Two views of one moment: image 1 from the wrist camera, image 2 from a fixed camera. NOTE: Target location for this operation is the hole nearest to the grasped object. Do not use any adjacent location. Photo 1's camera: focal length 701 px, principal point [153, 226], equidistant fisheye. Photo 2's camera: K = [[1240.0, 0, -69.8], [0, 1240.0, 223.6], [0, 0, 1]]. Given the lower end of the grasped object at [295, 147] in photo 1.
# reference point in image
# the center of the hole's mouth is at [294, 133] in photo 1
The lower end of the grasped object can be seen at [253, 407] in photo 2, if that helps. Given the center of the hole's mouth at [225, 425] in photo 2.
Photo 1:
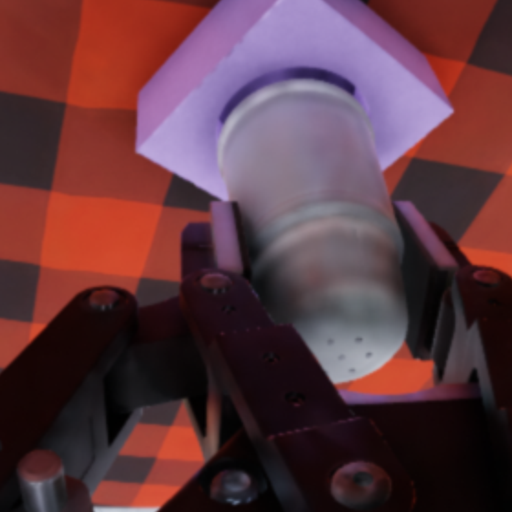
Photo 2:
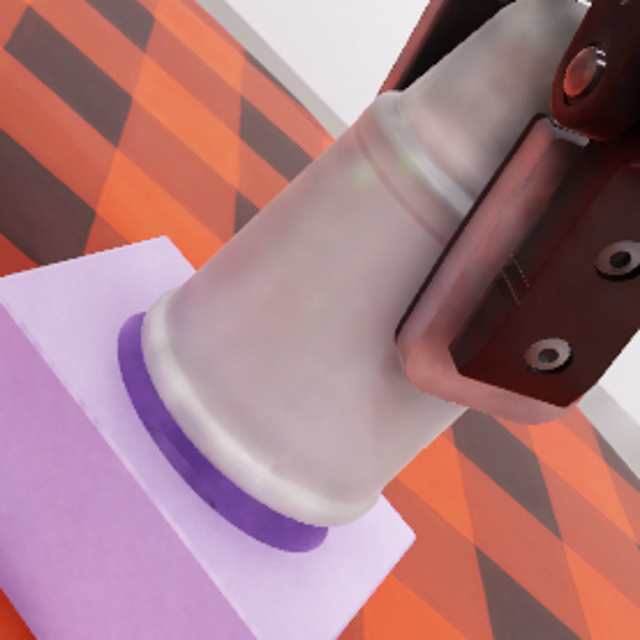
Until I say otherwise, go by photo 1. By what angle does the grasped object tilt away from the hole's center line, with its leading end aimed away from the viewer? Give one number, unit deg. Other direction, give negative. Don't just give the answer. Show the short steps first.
If it were straight, the grasped object would be seen about 40° from end-on
It's seen about 35° from end-on
Its tail end leans 40 - 35 = 5° toward the viewer, so its leading end points away from the viewer
Answer: 5
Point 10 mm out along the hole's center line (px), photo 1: [299, 156]
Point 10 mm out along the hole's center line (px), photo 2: [272, 387]
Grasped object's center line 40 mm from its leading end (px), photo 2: [445, 227]
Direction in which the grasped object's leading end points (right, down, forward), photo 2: [-0.51, 0.68, 0.52]
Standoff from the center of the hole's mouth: 5.6 mm
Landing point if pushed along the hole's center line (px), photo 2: [227, 428]
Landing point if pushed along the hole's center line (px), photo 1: [292, 134]
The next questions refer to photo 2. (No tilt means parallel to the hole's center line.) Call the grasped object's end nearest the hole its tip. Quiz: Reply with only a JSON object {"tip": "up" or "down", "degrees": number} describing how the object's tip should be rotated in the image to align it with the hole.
{"tip": "up", "degrees": 4}
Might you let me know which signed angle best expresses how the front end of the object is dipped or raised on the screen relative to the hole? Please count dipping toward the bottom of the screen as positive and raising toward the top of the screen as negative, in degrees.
+4°
